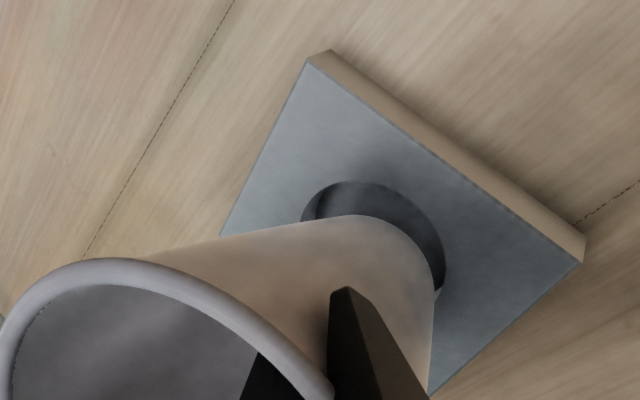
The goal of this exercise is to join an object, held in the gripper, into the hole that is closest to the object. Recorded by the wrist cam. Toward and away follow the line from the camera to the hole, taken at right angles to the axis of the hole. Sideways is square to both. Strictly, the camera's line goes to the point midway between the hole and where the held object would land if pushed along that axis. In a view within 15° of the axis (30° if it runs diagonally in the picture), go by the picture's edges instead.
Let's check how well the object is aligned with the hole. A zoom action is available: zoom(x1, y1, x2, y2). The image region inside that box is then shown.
zoom(240, 10, 630, 400)
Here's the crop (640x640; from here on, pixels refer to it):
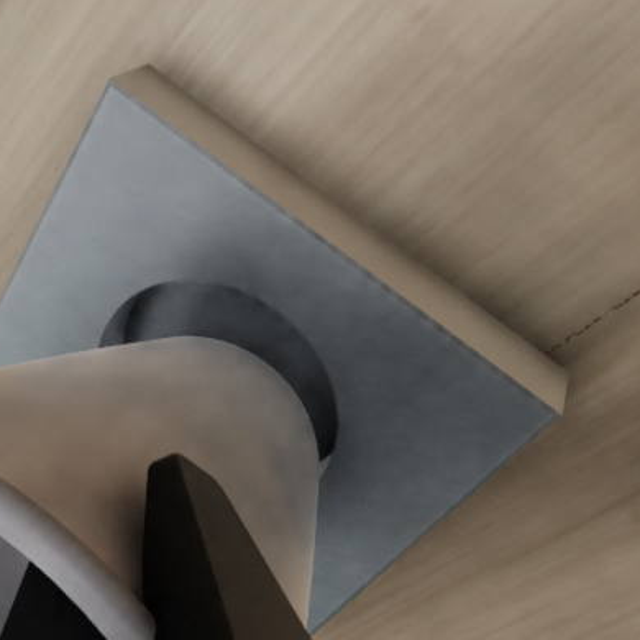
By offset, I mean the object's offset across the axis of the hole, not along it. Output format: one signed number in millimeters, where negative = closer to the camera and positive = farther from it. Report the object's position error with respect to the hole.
6.5
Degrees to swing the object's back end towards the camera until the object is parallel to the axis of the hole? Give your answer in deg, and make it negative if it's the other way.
-9
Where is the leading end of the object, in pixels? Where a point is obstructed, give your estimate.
[204, 447]
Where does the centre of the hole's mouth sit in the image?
[209, 400]
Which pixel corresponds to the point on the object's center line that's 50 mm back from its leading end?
[112, 545]
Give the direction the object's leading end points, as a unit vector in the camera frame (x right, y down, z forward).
[0.42, -0.25, 0.87]
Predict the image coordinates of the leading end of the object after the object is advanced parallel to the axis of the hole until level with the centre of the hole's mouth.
[215, 433]
